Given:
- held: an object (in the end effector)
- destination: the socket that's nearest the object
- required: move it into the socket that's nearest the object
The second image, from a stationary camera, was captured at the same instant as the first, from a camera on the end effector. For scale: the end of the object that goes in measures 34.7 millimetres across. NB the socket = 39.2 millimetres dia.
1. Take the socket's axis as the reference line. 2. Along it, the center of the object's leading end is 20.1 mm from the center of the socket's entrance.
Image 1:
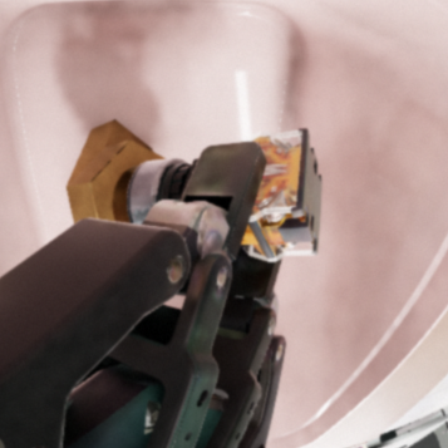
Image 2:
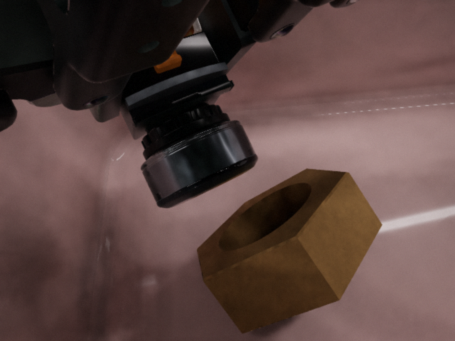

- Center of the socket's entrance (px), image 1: [145, 205]
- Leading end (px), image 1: [149, 202]
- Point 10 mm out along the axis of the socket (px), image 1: [159, 203]
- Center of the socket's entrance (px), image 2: [263, 214]
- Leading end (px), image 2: [211, 188]
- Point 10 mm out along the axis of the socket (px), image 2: [247, 192]
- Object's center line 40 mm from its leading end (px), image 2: [157, 75]
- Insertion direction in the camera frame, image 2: [0.56, 0.82, 0.12]
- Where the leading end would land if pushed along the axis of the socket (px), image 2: [247, 238]
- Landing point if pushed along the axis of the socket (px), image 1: [120, 205]
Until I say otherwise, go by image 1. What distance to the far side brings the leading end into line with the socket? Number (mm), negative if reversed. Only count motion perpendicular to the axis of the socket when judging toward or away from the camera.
14.8
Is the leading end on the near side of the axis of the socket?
Yes
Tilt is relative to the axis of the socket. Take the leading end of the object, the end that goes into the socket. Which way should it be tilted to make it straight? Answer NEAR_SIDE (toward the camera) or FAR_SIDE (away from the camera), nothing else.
FAR_SIDE
